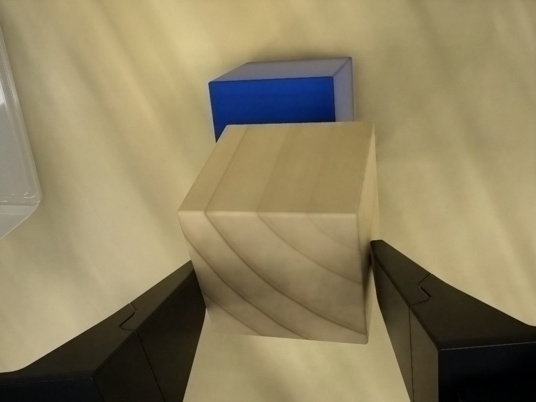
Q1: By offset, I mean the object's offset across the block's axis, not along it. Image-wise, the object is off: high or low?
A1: Low
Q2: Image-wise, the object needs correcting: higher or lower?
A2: Higher
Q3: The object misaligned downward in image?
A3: Yes
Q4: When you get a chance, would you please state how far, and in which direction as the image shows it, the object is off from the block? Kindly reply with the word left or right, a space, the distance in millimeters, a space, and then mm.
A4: right 19.3 mm
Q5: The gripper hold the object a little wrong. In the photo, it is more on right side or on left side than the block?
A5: Right side
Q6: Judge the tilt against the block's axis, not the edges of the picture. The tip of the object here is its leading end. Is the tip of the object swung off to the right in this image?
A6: No.
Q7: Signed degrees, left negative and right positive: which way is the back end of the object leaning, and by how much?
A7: +2°
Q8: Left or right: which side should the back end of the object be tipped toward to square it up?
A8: Left
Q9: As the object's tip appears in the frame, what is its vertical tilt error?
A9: Tip tilted up
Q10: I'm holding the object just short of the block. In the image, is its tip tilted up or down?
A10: Up
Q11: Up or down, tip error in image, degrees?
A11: Up 14°
